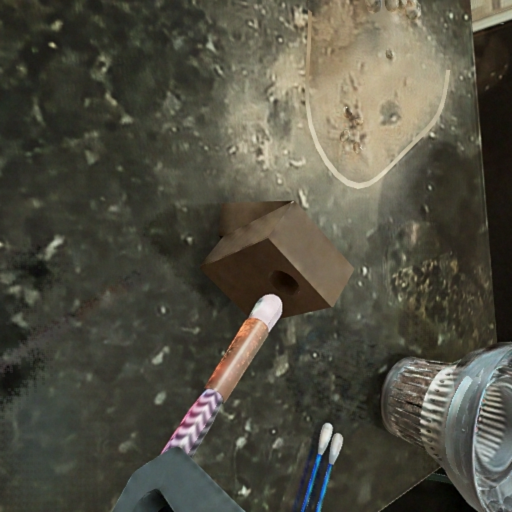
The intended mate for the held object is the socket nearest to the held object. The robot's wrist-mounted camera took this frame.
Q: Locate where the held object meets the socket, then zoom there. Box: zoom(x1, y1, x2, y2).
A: zoom(190, 230, 360, 400)
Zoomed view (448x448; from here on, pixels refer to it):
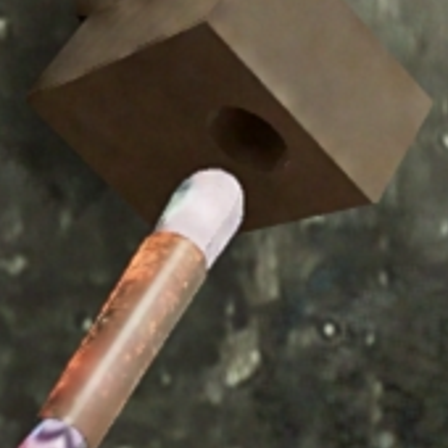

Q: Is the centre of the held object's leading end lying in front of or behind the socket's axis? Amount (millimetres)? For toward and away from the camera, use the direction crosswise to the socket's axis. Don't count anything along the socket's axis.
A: in front, 4.2 mm

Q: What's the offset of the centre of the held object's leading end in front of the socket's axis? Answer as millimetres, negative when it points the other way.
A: 4.2

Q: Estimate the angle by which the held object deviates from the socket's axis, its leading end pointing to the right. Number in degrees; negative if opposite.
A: -0.8

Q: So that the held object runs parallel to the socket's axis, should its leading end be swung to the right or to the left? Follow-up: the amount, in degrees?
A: right, 0.8°

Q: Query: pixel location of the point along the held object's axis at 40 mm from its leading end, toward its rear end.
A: (89, 395)

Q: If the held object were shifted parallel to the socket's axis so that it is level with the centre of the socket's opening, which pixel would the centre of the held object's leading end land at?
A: (259, 127)

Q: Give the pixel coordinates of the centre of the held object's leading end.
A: (225, 179)

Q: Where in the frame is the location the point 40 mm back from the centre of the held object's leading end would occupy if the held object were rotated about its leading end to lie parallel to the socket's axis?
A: (70, 415)

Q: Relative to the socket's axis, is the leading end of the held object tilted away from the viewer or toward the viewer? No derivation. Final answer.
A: away

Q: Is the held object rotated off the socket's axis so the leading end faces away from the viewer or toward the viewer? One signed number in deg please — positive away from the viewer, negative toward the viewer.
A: 10.7

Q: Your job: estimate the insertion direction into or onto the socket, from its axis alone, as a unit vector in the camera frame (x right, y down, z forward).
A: [0.49, -0.67, 0.55]

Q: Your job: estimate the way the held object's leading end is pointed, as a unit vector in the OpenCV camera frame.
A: [0.42, -0.58, 0.70]

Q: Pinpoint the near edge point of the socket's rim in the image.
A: (261, 117)

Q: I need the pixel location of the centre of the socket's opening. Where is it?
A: (247, 139)

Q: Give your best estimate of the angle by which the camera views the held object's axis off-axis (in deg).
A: 48.3°
